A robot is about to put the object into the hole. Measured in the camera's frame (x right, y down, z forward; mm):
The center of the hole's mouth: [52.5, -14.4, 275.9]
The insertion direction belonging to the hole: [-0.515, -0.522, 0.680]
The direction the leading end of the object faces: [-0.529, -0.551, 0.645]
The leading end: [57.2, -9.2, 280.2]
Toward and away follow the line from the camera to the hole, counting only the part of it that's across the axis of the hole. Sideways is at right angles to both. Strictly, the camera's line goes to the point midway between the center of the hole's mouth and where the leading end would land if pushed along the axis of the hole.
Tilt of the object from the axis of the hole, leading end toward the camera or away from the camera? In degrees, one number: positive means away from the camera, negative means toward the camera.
-3

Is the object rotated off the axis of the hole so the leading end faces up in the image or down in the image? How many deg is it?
Up, 1°

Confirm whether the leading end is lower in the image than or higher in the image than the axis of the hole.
Lower

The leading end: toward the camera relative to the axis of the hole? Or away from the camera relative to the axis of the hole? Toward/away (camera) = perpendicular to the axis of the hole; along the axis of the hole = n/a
Away
